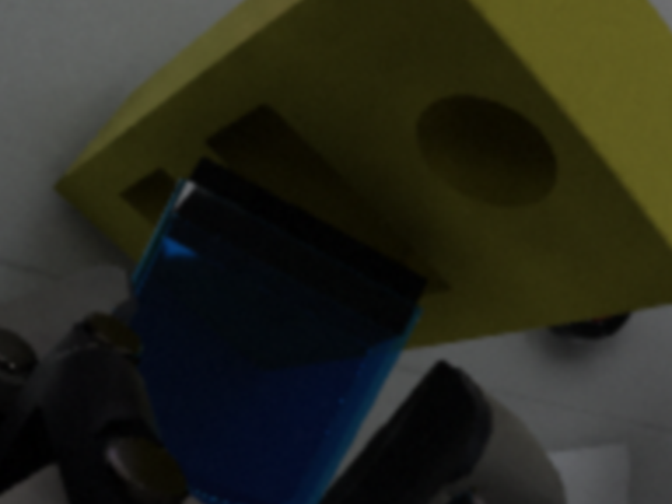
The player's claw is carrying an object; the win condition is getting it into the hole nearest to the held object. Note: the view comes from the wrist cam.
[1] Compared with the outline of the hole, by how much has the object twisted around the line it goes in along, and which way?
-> Anticlockwise, 18°.
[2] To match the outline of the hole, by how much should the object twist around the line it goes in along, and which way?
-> Clockwise, 18°.
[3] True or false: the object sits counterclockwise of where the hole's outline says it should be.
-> True.
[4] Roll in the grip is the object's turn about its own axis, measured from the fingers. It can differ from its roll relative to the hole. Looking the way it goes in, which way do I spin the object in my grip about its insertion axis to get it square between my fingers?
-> Clockwise
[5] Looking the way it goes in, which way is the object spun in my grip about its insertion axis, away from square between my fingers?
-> Counterclockwise
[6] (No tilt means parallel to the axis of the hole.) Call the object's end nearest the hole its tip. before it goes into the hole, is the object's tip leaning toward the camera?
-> yes
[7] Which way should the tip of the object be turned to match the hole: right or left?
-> Right
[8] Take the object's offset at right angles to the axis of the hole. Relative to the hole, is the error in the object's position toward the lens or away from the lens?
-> Toward the lens
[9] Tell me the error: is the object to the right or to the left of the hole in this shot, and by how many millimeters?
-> To the left, 2.0 millimeters
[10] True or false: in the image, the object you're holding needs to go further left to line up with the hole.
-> False
